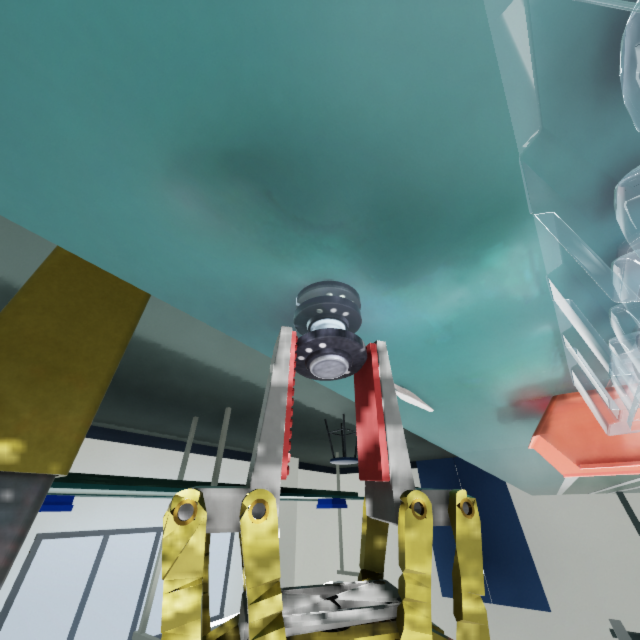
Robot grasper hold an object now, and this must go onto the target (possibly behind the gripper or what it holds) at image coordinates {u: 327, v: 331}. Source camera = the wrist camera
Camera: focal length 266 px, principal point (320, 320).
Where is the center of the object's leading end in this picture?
(328, 352)
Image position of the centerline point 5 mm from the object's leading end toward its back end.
(328, 360)
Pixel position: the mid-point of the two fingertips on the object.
(328, 349)
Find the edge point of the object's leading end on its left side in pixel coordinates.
(290, 354)
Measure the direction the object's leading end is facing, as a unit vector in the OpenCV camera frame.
[-0.03, -0.73, 0.68]
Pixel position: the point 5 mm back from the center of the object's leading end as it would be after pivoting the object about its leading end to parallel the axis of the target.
(328, 361)
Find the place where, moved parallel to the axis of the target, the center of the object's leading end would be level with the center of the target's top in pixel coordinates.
(327, 328)
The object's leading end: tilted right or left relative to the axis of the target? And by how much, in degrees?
left, 2°
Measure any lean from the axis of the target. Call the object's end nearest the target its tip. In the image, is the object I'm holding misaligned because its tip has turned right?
No
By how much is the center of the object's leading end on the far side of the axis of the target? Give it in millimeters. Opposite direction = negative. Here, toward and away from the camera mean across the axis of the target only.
-3
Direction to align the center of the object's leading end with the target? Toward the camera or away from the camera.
away
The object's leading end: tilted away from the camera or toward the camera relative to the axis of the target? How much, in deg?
away, 8°
